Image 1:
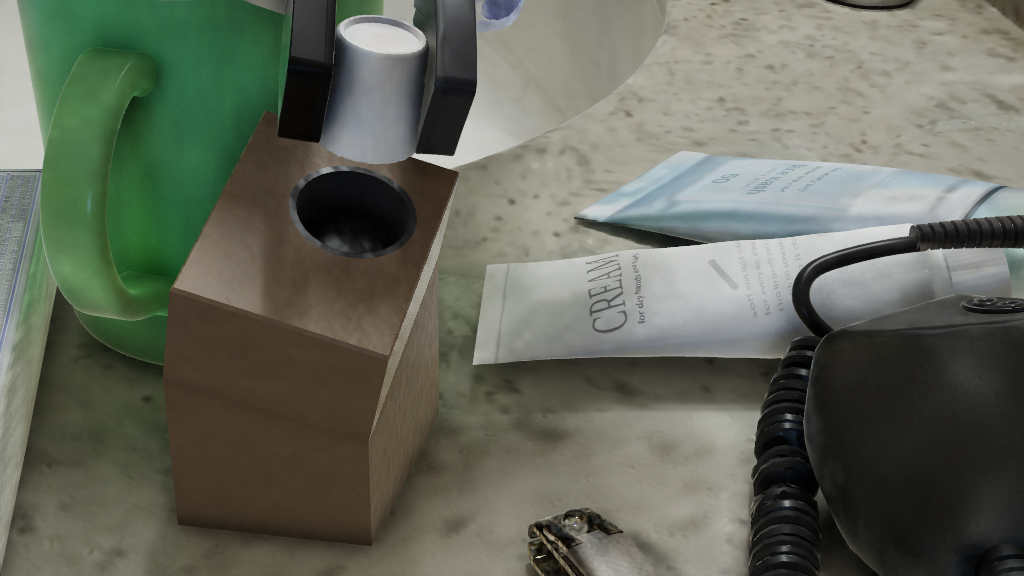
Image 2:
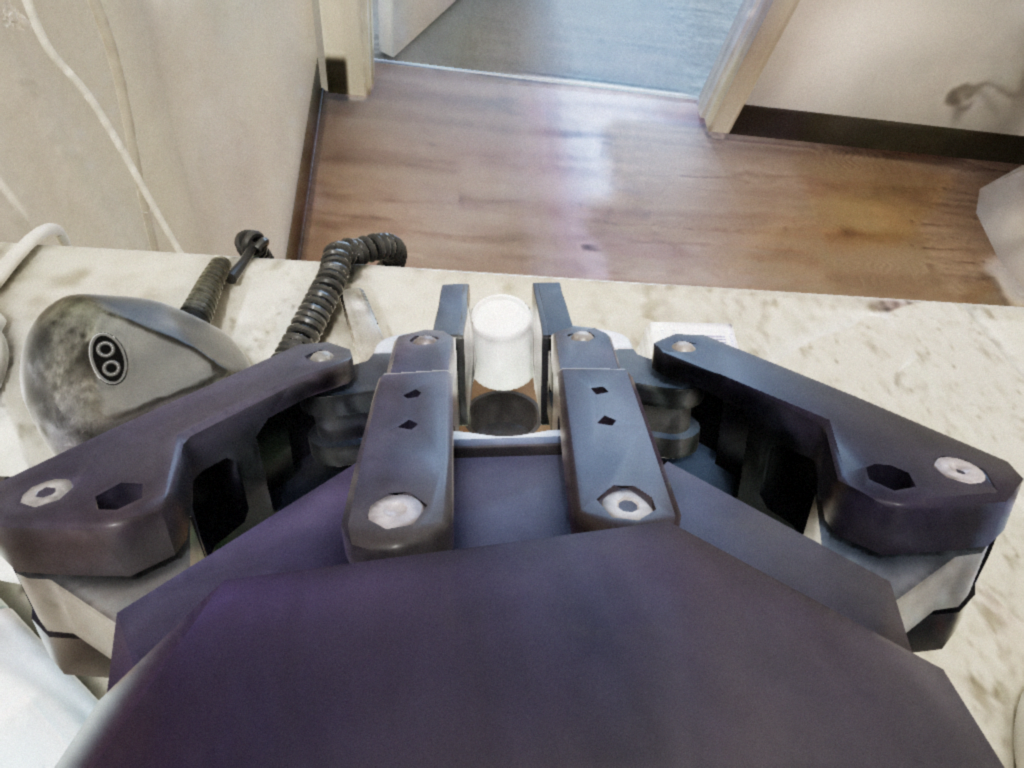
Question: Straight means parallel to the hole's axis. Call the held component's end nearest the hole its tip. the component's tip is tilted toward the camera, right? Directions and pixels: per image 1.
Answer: yes
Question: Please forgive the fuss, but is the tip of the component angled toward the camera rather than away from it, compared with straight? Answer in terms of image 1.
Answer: Yes
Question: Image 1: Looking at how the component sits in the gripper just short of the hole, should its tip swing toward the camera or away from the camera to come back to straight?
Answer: Its tip should swing 15° away from the camera.
